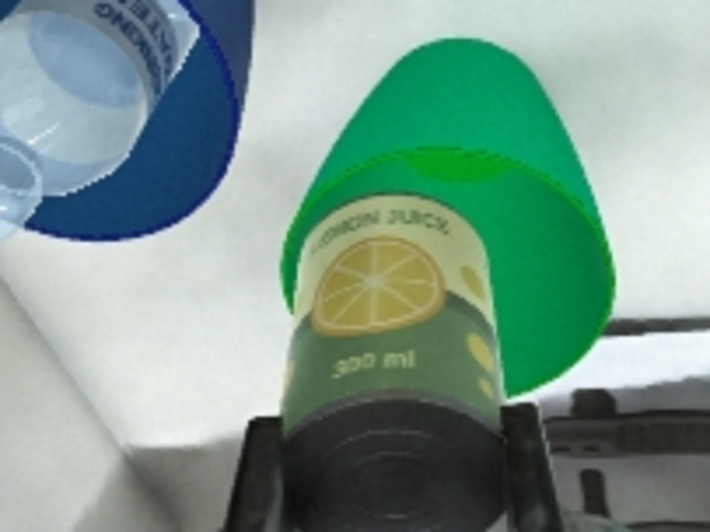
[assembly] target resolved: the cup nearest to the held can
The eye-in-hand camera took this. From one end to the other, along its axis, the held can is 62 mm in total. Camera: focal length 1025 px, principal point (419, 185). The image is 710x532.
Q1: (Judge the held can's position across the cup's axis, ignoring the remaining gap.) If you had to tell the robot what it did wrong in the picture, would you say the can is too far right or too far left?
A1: I'd say it's too far left.
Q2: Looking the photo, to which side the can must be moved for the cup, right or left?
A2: Right
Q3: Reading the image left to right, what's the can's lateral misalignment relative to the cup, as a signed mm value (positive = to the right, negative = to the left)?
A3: -12.6 mm
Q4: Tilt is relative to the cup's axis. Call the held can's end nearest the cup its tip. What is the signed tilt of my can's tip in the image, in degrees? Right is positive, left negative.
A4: -6°
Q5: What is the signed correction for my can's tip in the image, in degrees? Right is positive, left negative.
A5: 6°
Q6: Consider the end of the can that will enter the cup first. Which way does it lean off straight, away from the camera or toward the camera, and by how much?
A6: Away from the camera, 2°
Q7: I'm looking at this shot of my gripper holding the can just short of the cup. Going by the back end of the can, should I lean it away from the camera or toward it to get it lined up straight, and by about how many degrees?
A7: Away from the camera, 2°
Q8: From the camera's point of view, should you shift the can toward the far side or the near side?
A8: The far side
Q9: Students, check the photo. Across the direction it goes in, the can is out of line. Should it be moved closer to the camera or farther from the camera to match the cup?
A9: Farther
